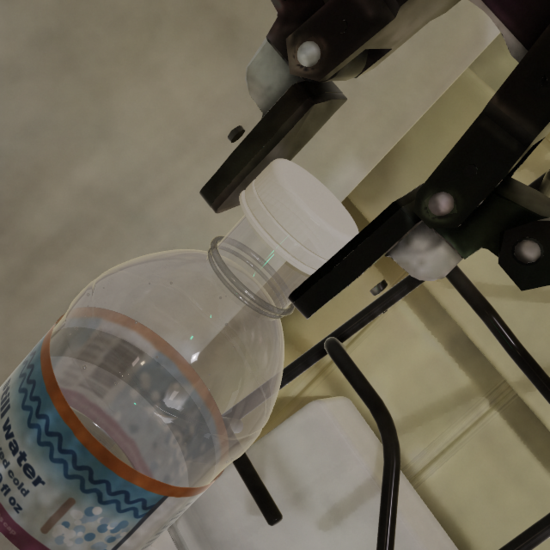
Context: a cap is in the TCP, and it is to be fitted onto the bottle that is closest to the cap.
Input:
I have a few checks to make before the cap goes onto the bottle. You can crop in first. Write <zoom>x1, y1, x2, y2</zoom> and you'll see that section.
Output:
<zoom>100, 130, 380, 410</zoom>
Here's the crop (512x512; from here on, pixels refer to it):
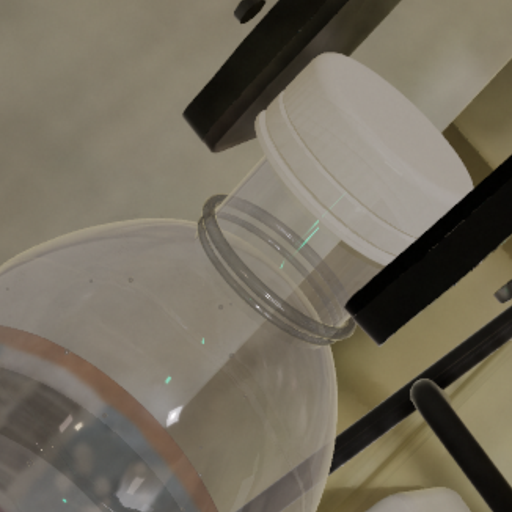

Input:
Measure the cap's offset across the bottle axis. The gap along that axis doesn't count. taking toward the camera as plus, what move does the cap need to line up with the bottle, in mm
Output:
-12 mm

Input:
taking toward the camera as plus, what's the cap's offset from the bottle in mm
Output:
+12 mm

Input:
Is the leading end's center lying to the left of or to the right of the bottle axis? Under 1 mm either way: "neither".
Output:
Left

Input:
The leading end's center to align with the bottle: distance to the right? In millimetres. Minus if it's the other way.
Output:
1

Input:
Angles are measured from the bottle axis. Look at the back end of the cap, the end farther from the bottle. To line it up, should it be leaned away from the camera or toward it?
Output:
Away

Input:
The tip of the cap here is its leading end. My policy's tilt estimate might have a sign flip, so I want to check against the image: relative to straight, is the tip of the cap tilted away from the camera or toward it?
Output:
The tip is tilted away from the camera.

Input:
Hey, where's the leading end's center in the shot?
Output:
[337, 189]

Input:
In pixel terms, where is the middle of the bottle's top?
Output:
[284, 260]

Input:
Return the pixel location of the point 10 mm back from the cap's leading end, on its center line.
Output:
[388, 136]

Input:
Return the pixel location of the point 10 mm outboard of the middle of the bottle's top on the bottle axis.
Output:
[329, 211]

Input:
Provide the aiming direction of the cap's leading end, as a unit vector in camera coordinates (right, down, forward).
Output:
[-0.66, 0.66, 0.35]

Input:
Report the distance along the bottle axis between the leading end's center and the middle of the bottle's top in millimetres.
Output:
16 mm

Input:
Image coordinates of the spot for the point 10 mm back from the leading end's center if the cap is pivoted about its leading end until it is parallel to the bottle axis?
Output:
[387, 134]

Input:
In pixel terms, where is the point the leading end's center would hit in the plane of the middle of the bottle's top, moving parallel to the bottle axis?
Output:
[258, 275]
